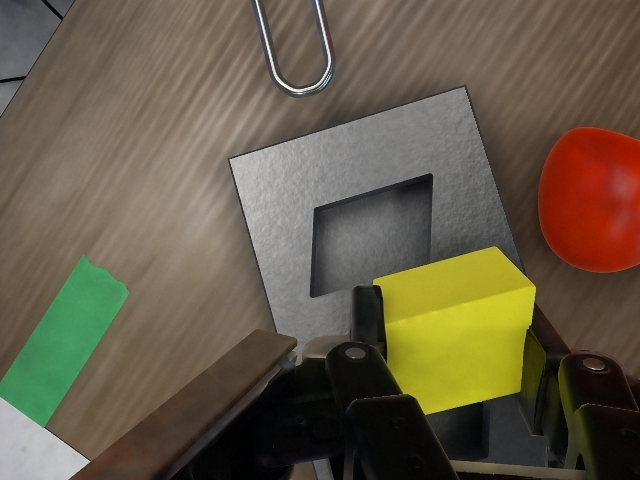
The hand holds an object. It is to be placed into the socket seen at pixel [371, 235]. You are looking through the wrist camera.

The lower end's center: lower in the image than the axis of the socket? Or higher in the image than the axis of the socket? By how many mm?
22.4 mm lower

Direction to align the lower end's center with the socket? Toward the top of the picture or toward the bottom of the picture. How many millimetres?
22.4 mm up

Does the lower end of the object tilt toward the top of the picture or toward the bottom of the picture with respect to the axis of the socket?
Up

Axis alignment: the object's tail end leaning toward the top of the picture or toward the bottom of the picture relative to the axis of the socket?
Down

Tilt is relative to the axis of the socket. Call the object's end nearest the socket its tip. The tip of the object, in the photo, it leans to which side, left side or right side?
left

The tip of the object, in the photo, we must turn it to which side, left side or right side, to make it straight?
right
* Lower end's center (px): [430, 305]
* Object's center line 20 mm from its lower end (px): [439, 329]
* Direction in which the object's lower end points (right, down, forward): [0.05, -0.23, 0.97]
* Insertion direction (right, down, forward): [0.10, 0.06, 0.99]

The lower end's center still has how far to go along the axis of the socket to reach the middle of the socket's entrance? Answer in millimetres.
Unclear when looking along the axis: roughly 2 to 22 mm. A side view would help.
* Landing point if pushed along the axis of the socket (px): [429, 304]
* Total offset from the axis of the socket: 29.1 mm
